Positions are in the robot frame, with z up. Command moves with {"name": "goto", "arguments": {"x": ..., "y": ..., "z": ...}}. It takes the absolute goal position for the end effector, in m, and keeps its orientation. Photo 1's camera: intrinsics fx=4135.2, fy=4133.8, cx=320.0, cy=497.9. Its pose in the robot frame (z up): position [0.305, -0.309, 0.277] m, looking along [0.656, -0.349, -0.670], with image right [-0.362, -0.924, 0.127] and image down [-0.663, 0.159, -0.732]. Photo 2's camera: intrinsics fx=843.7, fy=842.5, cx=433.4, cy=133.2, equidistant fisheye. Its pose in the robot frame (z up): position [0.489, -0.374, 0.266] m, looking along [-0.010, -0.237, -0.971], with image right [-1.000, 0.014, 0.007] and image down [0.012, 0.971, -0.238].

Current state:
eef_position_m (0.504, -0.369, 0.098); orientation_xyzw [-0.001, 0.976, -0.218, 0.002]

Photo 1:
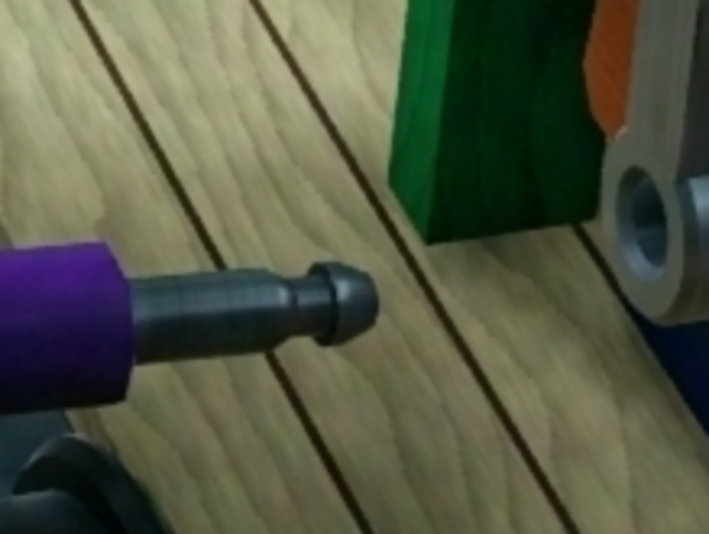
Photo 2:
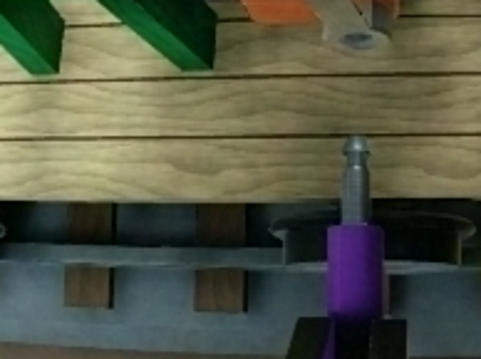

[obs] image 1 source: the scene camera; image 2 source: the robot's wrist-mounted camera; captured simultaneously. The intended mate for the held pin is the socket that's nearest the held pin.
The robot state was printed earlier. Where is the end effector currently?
(0.504, -0.369, 0.098)
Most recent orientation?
[-0.001, 0.976, -0.218, 0.002]
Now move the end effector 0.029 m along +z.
{"name": "goto", "arguments": {"x": 0.504, "y": -0.369, "z": 0.127}}
